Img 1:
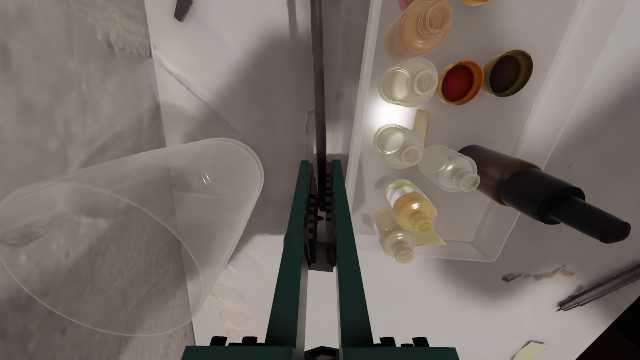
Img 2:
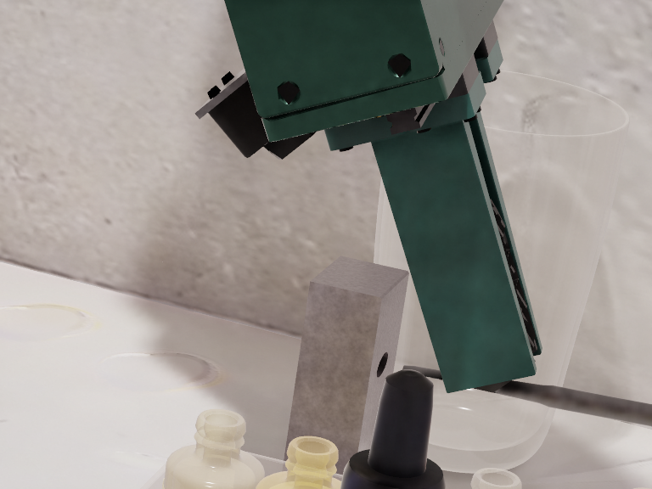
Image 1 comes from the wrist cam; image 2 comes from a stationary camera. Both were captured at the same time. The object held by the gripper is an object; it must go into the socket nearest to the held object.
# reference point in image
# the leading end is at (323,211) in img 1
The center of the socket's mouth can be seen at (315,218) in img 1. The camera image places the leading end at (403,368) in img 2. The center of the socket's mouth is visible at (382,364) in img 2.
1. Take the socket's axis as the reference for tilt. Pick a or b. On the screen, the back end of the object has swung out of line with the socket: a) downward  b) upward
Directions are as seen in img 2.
b

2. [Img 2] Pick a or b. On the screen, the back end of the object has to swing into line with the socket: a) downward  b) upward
a

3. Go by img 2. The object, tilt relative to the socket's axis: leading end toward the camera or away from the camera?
toward

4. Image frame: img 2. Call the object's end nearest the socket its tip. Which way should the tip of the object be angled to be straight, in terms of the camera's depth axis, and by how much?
Away from the camera, 6°

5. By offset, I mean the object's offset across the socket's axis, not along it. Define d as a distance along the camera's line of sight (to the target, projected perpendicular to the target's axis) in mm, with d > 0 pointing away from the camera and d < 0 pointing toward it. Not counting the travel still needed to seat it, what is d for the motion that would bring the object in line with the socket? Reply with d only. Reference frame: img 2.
4.7

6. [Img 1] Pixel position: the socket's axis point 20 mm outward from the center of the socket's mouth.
(318,189)

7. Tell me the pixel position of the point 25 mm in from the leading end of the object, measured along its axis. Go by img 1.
(322,173)

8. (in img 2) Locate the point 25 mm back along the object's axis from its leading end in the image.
(494,385)

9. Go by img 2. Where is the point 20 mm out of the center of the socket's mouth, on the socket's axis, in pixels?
(452,381)

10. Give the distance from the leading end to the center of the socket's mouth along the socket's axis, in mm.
6.8

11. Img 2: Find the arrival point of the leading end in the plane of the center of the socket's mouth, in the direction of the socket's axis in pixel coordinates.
(379,362)

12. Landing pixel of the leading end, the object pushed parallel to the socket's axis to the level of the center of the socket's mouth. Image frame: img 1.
(322,220)

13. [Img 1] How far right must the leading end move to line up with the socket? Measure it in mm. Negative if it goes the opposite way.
-4.3

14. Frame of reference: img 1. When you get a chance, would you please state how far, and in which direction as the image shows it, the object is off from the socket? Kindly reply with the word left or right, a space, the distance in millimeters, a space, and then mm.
right 4.3 mm
